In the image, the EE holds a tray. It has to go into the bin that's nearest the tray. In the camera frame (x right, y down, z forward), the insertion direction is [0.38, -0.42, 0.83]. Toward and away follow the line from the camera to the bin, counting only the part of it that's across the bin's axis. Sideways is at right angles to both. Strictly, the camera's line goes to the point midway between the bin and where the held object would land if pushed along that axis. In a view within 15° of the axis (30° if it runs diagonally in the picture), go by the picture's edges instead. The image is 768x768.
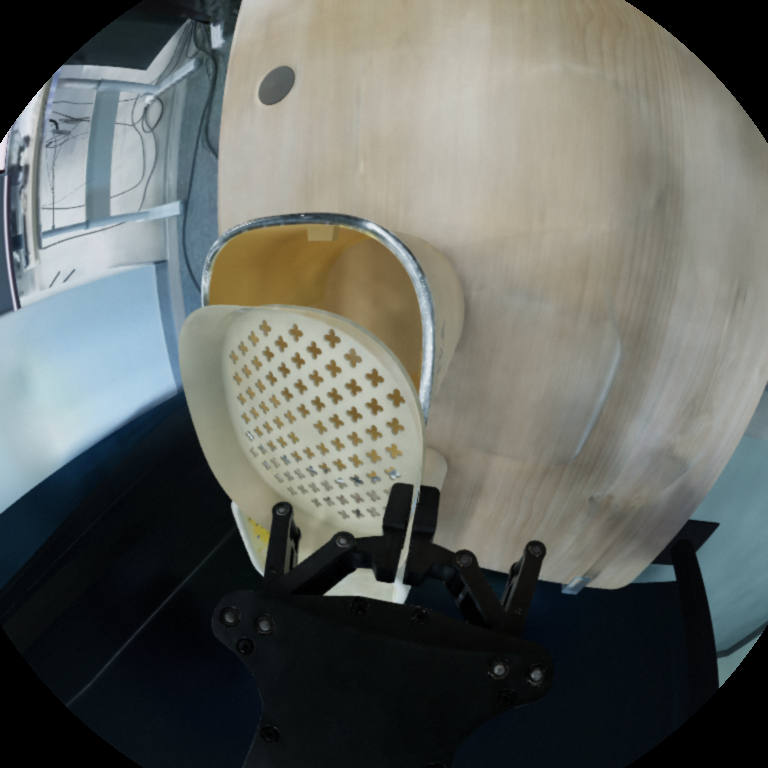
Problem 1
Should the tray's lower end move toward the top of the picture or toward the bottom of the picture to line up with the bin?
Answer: up

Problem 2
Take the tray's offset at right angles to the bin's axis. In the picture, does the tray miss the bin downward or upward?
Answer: It misses downward in the picture.

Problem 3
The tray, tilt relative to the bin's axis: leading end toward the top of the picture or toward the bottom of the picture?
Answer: down

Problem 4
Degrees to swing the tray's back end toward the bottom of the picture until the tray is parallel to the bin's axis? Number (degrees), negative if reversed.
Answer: 2.7

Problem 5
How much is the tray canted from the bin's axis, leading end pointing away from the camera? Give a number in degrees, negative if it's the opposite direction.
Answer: -1.7

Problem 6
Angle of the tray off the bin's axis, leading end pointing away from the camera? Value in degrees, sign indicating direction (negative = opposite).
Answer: -1.7

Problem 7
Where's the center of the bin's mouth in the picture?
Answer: (290, 363)

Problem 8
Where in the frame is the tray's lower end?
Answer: (308, 431)

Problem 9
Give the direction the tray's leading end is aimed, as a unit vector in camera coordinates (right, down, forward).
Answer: [0.43, -0.39, 0.81]

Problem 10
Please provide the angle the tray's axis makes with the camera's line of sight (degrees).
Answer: 51.8 degrees

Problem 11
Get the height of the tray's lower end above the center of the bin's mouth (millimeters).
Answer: 13.1 mm

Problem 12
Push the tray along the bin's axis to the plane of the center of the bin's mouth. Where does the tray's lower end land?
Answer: (322, 418)

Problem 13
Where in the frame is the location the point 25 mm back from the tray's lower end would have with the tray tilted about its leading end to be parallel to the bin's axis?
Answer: (277, 461)

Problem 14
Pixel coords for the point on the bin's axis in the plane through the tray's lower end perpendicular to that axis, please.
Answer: (274, 374)
